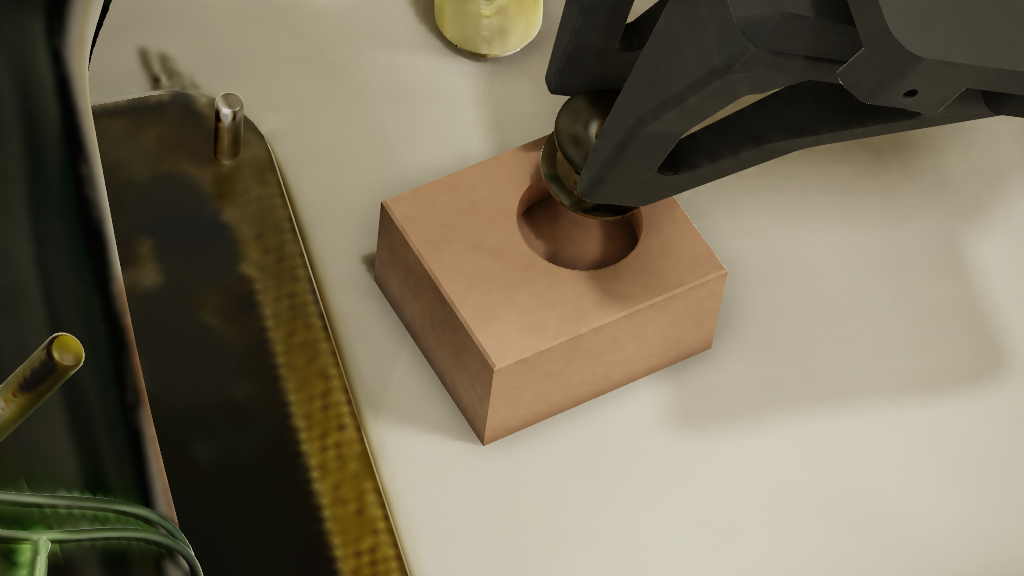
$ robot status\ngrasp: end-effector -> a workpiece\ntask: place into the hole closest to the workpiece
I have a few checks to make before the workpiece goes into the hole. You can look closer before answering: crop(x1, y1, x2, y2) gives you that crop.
crop(450, 0, 710, 260)
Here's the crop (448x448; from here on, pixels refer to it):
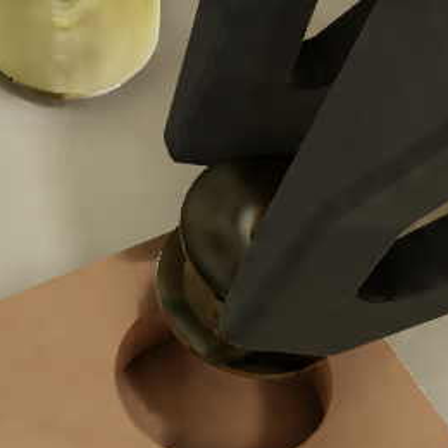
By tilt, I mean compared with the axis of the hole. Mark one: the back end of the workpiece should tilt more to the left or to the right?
left
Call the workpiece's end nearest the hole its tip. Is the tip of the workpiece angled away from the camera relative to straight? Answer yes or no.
yes
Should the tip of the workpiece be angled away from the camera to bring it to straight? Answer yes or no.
no
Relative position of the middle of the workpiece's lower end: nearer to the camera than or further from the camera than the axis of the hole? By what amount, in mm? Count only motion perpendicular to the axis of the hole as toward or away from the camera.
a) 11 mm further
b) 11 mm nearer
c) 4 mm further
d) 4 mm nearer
c
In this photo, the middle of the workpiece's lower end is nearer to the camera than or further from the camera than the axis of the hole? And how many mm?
further, 4 mm
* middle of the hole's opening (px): x=223, y=377
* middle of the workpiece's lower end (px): x=252, y=292
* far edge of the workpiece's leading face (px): x=266, y=211
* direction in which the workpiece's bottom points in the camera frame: [-0.22, 0.49, 0.84]
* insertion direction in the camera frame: [-0.08, 0.58, 0.81]
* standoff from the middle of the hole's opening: 9 mm
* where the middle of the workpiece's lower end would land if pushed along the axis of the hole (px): x=243, y=347
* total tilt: 10.0 deg
